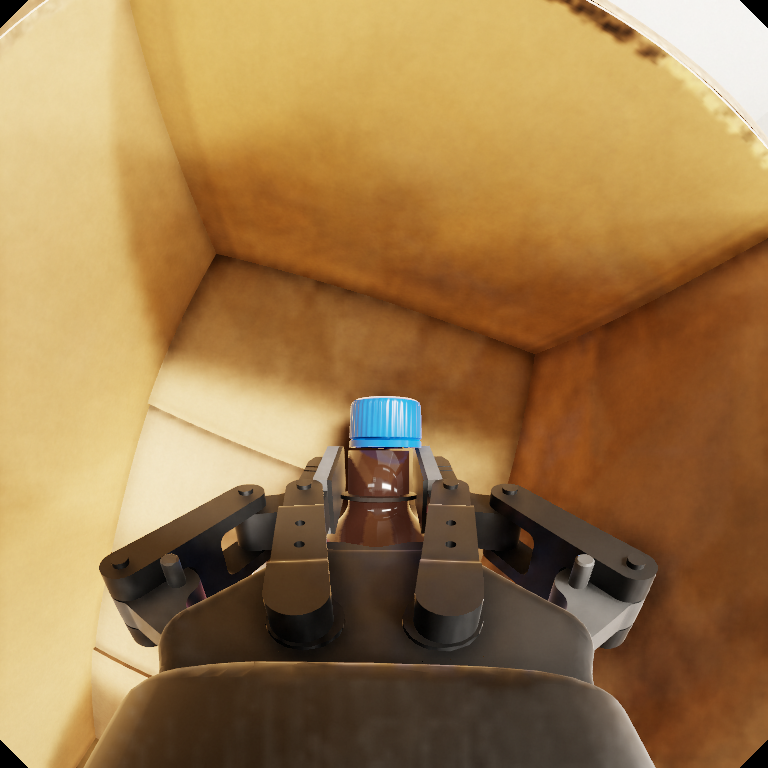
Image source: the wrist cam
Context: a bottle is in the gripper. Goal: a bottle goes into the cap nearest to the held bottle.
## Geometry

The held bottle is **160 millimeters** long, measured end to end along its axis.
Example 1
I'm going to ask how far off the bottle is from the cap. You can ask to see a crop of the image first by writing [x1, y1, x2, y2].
[300, 440, 450, 590]
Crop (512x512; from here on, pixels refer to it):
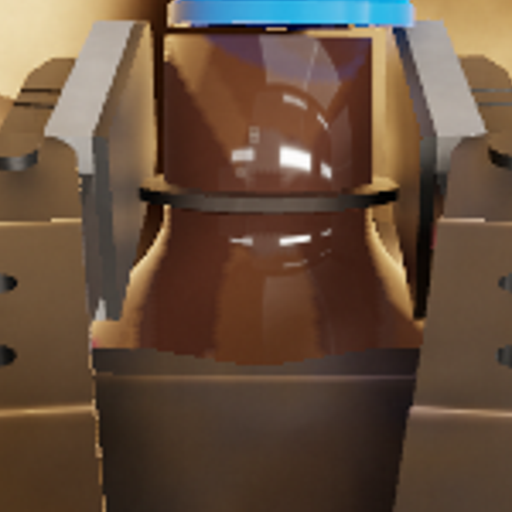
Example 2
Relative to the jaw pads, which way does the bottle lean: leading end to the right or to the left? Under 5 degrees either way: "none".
none
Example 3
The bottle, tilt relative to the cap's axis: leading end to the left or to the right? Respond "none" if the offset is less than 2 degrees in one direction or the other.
none
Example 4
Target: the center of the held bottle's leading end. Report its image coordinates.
(268, 37)
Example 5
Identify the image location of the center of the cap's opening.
(291, 26)
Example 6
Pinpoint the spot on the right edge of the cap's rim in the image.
(397, 27)
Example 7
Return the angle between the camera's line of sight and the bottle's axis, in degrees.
89 degrees
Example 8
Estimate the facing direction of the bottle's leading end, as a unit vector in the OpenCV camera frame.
[0.00, -0.98, 0.20]
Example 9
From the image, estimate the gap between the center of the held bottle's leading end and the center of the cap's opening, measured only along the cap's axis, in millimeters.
1.3 mm
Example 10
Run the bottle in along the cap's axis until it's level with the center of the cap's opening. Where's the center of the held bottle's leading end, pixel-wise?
(269, 26)
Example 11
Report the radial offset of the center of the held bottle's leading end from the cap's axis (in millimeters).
2.7 mm
